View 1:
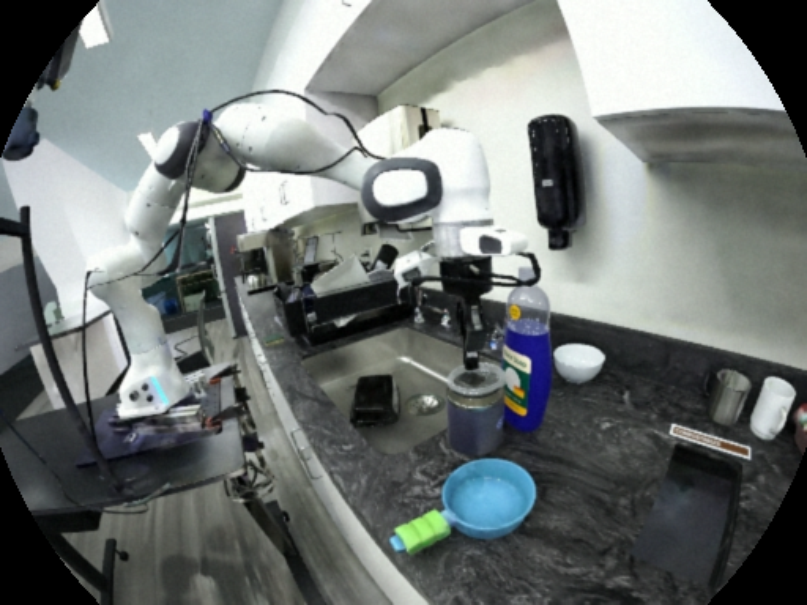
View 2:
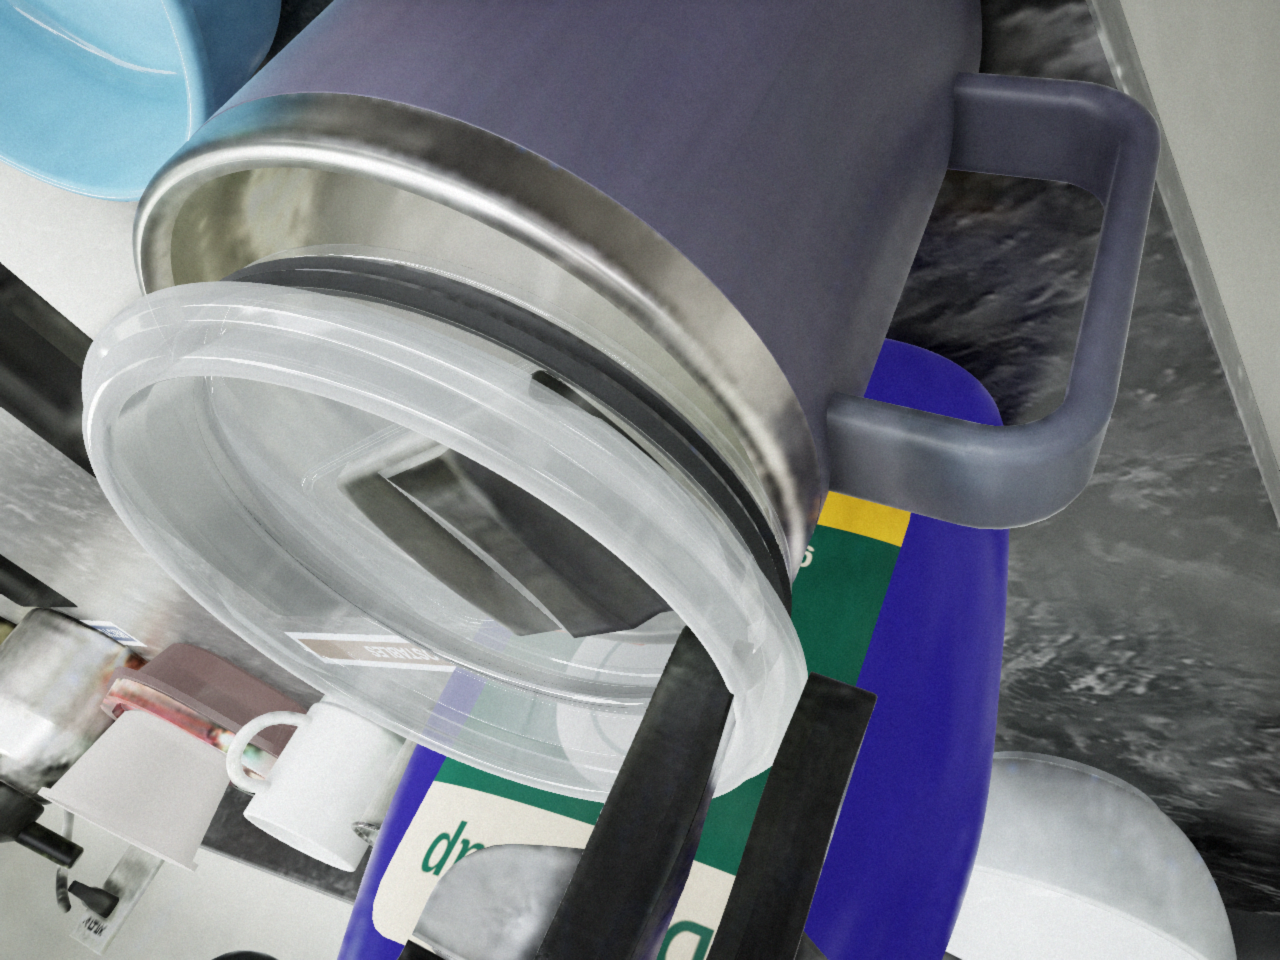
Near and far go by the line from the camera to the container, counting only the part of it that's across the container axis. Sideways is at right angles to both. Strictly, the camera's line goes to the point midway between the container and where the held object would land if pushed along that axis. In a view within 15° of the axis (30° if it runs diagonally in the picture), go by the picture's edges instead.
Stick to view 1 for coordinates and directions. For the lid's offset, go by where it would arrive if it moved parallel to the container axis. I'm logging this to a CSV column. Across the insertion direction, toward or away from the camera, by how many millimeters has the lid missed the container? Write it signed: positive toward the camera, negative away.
-6.6
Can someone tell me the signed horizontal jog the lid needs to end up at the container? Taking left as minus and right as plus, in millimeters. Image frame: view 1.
-1.5 mm
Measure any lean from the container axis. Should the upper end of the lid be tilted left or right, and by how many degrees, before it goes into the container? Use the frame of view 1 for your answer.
Right, 3.4 degrees
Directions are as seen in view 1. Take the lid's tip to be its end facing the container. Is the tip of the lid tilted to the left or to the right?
The tip is tilted to the right.
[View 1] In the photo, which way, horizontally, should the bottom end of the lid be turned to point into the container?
Left
